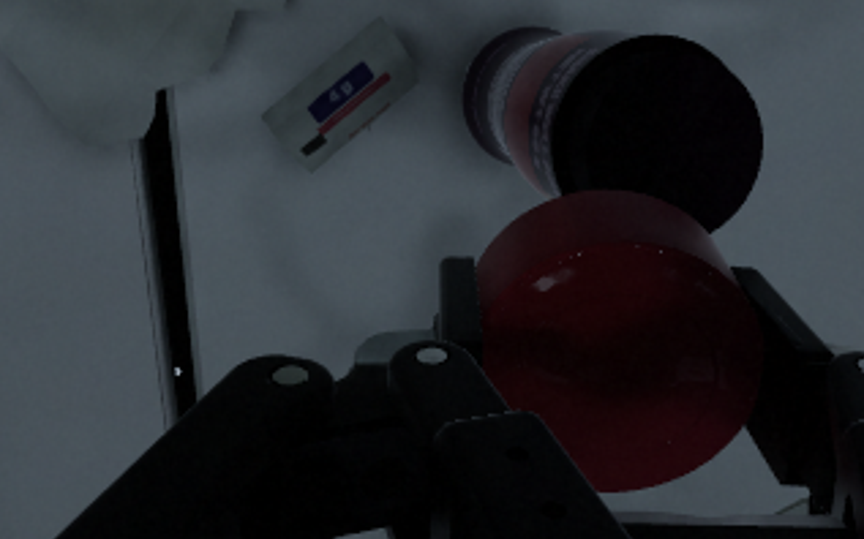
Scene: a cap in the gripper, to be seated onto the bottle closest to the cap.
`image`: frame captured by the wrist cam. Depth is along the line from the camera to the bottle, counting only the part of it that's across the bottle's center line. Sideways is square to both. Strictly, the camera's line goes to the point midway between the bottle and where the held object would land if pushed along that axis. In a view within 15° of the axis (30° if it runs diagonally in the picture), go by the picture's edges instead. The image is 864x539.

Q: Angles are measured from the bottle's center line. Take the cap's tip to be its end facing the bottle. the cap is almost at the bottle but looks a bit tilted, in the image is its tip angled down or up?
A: its tip is angled up.
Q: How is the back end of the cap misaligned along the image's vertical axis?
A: Tilted down
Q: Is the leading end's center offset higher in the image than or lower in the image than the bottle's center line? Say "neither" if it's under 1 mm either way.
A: lower
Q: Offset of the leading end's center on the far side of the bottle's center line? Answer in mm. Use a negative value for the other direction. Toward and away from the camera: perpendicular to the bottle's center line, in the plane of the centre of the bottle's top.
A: -10.3
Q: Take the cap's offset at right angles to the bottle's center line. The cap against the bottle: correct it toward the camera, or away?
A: away
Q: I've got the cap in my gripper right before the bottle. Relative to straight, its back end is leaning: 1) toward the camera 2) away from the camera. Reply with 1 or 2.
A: 1
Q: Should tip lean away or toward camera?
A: toward
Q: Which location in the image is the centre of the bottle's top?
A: [676, 150]
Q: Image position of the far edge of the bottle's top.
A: [749, 196]
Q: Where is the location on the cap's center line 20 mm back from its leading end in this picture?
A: [616, 377]
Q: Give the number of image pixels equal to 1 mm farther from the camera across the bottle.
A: 4.2
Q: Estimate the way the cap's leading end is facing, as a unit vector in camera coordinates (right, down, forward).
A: [0.00, -0.32, 0.95]
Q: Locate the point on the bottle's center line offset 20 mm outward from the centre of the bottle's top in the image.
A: [725, 168]
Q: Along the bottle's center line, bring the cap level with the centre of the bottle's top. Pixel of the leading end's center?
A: [555, 269]
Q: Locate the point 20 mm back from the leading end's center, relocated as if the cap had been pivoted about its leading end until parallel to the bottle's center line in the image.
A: [645, 352]
